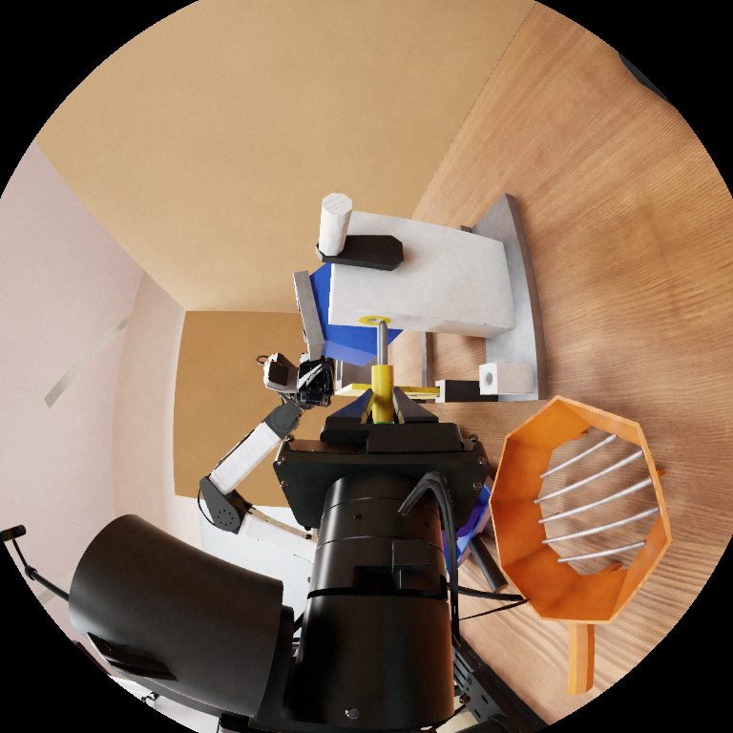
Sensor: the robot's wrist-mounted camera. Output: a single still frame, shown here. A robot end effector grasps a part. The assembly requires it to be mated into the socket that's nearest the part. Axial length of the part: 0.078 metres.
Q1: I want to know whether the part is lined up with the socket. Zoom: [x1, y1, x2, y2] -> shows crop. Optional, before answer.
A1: [340, 270, 440, 370]
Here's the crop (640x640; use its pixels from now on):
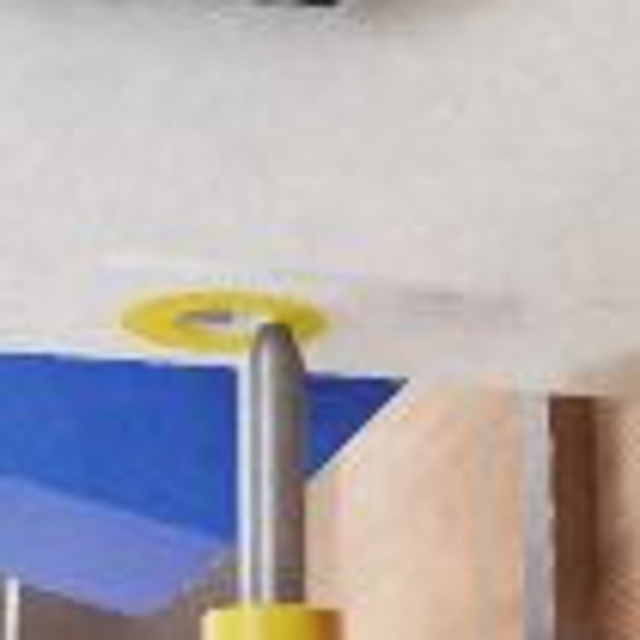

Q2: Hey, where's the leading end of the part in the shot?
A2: (272, 325)

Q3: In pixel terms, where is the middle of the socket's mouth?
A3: (224, 323)

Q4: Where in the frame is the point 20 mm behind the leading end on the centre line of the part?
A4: (274, 482)

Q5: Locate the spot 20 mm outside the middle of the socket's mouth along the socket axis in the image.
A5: (222, 479)

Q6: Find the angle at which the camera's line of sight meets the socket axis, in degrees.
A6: 72.6

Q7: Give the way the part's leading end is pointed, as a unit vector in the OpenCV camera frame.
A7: [0.01, -0.99, 0.15]

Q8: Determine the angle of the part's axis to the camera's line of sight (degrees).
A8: 72.0

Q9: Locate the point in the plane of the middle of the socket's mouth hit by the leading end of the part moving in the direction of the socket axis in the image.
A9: (272, 319)

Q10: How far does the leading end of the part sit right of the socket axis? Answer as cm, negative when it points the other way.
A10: +0.61

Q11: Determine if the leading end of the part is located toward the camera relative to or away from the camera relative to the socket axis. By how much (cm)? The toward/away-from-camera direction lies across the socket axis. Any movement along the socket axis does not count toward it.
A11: Hard to tell from this view: probably between 0.80 cm toward and 0.40 cm away. I'd look again from closer, or from another side.

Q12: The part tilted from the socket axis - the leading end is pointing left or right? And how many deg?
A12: 0.7° left
